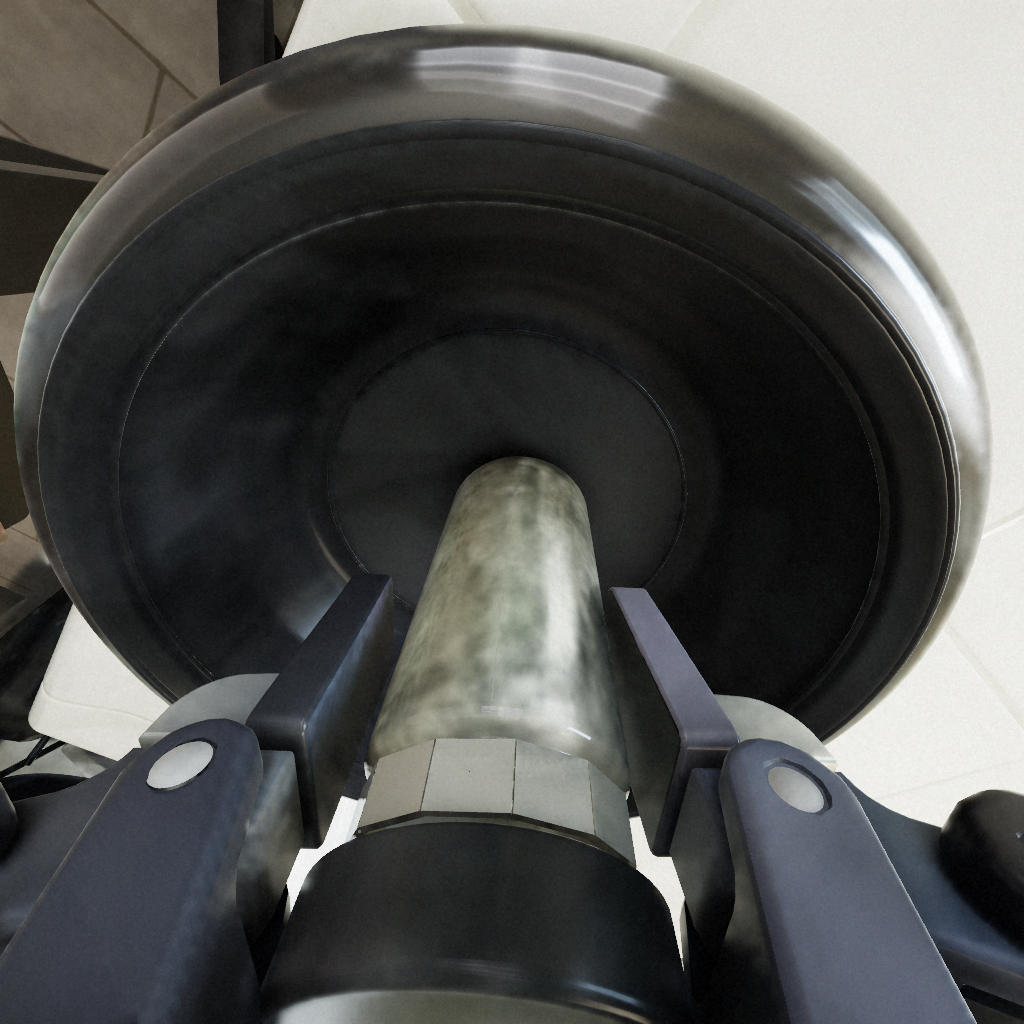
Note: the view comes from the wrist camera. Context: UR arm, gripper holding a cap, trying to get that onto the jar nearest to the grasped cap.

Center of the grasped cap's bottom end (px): (484,919)
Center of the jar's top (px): (488,874)
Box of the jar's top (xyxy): [343, 810, 636, 918]
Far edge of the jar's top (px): (484,917)
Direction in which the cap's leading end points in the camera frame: [0.05, -0.45, 0.89]
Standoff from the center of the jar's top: 4 mm
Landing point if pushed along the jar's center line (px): (488,875)
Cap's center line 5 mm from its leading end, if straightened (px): (479,980)
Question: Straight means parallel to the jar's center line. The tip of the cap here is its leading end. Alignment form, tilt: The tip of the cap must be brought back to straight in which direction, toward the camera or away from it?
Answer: The tip must be brought back 6° toward the camera.
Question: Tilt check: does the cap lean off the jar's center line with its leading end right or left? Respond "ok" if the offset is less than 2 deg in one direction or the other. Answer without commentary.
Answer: ok
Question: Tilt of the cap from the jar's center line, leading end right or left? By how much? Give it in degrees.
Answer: 0 deg
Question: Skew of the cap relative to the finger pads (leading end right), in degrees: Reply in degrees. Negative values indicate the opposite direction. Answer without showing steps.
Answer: 3
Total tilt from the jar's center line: 6 deg
